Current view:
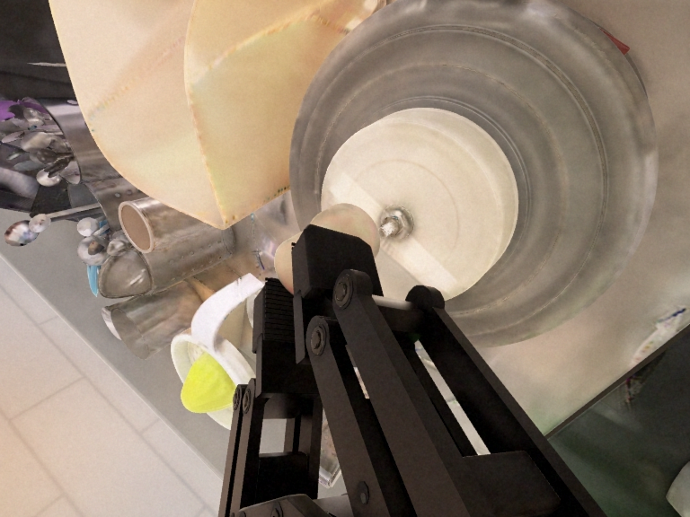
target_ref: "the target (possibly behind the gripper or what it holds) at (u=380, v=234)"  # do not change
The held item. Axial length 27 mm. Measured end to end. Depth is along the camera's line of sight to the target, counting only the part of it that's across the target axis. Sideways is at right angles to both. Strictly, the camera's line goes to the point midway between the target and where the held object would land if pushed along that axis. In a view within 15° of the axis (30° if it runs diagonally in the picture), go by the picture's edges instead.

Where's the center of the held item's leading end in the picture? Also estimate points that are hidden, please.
(349, 236)
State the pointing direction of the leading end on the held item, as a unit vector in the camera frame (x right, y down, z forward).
[0.50, -0.41, 0.76]
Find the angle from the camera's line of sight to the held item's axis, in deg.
37°
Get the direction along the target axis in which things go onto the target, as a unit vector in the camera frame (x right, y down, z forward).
[0.53, -0.39, 0.76]
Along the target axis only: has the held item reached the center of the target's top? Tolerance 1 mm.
No
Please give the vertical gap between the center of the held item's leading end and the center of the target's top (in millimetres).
29.2 mm
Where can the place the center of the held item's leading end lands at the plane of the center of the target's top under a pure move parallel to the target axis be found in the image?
(388, 210)
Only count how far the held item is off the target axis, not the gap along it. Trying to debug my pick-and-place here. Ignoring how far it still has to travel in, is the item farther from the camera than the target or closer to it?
Closer
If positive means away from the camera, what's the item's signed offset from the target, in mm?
-9.3 mm
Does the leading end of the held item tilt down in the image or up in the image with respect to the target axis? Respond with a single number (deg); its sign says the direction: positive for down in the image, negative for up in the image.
-2
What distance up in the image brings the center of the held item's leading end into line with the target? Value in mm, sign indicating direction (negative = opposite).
-5.9
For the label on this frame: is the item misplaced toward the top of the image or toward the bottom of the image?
Top
